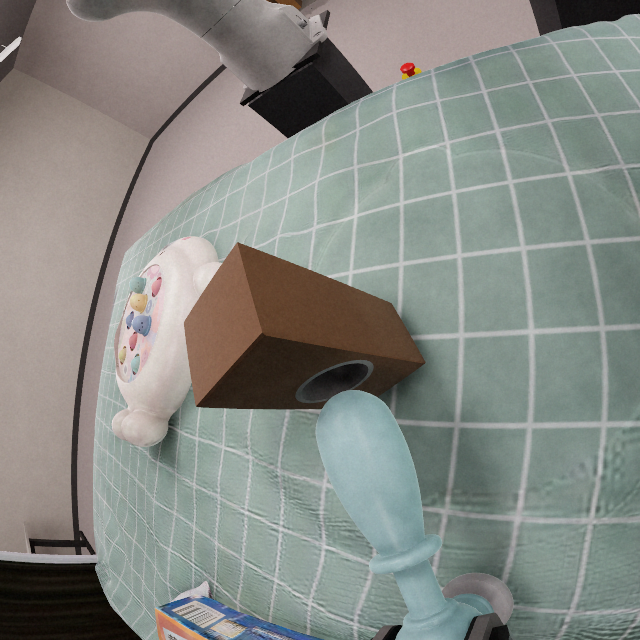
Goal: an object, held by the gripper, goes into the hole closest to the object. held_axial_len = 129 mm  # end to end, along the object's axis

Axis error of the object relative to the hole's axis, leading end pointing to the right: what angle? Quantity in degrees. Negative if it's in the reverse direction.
1

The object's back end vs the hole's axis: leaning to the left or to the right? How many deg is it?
Left, 1°

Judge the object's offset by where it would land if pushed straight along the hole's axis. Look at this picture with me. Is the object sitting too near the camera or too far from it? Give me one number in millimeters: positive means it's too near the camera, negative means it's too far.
+14.7 mm

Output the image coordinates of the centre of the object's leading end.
(340, 394)

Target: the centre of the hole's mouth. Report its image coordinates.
(335, 383)

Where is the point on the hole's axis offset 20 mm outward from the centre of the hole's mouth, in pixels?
(351, 423)

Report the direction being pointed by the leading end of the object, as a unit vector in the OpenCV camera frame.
[-0.32, -0.78, 0.53]

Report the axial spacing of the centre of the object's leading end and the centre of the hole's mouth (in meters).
0.0109 m

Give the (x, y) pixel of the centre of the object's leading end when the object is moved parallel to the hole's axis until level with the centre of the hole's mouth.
(331, 370)

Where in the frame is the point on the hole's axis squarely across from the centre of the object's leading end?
(343, 404)

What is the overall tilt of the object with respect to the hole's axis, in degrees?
1°
